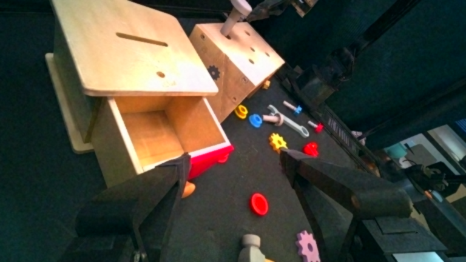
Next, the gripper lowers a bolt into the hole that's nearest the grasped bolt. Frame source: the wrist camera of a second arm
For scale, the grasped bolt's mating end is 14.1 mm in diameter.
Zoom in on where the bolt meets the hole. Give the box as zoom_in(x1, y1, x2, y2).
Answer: zoom_in(180, 0, 280, 100)
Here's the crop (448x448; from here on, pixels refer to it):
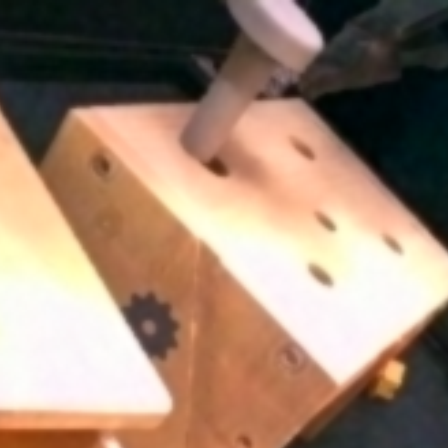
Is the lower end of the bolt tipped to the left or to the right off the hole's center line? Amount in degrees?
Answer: 0°
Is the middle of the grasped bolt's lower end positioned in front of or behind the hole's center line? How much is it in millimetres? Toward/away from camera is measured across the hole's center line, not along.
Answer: Hard to tell from this view: probably between 14.0 mm in front and 2.0 mm in front. I'd look again from closer, or from another side.
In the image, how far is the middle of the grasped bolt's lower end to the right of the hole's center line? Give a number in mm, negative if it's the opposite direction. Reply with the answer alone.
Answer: -7.3
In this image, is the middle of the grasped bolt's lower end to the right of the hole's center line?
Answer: no
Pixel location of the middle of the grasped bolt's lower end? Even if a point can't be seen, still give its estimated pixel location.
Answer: [194, 149]
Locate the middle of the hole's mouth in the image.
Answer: [210, 161]
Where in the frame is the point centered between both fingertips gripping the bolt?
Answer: [263, 37]
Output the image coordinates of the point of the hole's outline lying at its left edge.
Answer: [192, 146]
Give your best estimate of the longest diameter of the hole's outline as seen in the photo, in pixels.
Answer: 46
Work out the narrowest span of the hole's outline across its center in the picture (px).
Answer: 15
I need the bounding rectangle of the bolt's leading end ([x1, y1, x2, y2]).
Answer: [178, 136, 209, 163]
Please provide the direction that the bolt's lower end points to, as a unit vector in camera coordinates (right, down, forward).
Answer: [-0.58, 0.53, 0.62]
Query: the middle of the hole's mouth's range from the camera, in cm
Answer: 37.4 cm
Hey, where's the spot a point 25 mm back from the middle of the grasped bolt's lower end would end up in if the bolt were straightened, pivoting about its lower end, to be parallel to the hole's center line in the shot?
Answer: [233, 90]
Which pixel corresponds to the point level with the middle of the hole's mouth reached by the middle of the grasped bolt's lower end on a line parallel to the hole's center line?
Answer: [192, 151]
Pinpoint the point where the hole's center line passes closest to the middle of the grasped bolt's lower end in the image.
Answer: [211, 159]
